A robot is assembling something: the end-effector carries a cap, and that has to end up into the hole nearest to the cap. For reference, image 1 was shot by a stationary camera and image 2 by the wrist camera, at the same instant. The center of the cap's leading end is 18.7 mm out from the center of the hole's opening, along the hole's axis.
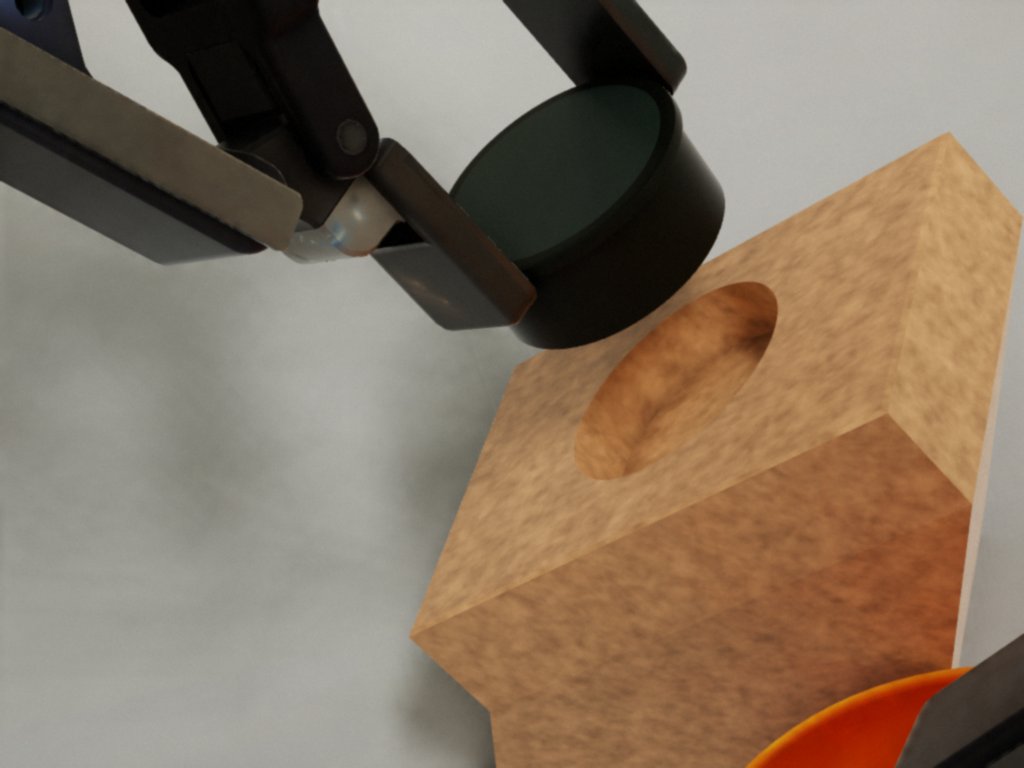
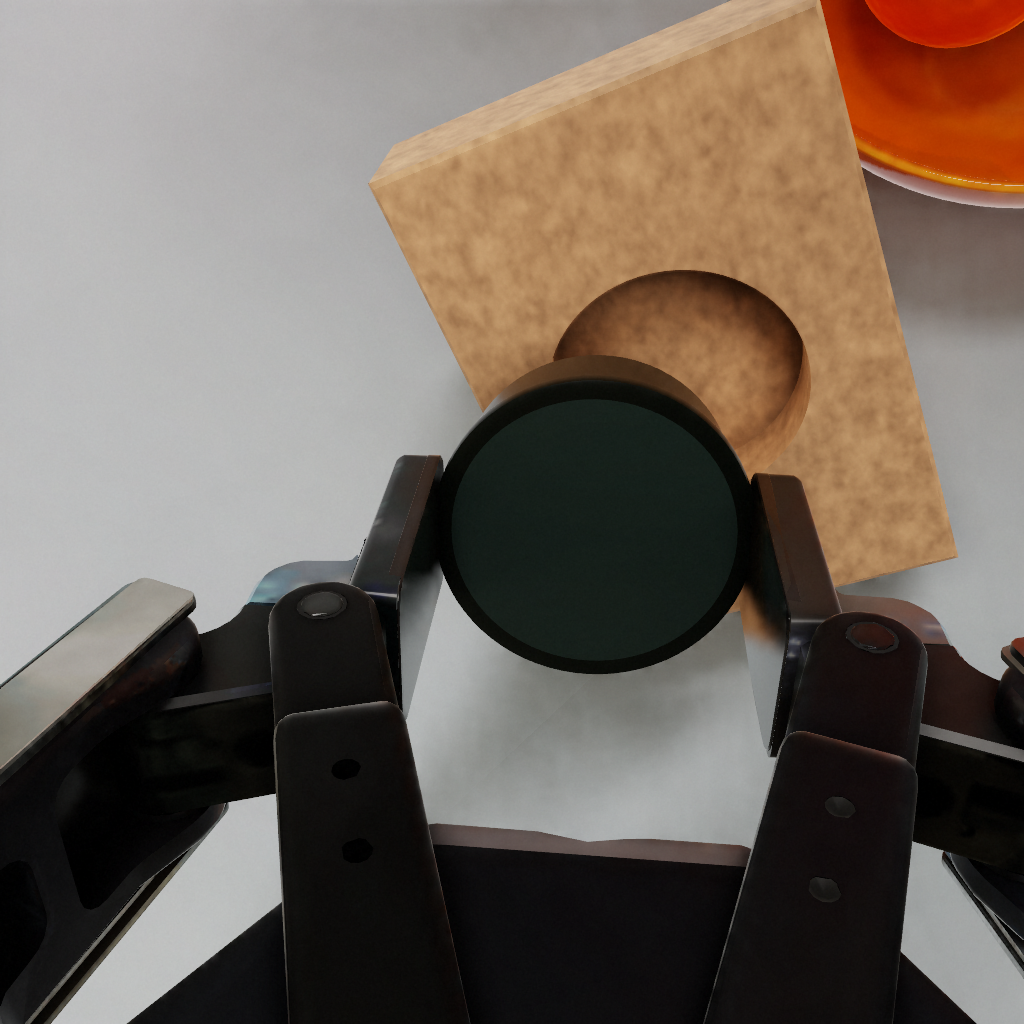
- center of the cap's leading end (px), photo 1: [613, 254]
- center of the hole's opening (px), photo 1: [673, 379]
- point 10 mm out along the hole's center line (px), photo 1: [635, 339]
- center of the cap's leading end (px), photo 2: [595, 486]
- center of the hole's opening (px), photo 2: [677, 392]
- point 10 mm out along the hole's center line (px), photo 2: [678, 422]
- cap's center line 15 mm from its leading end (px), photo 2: [593, 522]
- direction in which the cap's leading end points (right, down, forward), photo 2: [0.10, -0.38, 0.92]
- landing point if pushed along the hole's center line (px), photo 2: [600, 427]
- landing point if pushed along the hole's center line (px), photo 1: [683, 328]
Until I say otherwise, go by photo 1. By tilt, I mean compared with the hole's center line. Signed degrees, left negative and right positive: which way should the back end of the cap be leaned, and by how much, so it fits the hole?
-6.0°
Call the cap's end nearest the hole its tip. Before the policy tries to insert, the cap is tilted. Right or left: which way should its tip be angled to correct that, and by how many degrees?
Right, 6.0 degrees
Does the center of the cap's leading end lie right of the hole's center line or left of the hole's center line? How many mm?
7.2 mm right
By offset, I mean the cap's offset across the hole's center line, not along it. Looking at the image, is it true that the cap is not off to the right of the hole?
No
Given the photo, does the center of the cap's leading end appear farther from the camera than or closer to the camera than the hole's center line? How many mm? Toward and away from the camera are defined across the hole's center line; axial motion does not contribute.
13.0 mm farther
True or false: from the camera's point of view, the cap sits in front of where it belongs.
False
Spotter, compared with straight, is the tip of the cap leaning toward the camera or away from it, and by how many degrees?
Away from the camera, 11.3°
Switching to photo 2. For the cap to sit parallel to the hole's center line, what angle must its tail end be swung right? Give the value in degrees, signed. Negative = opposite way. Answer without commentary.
-1.1
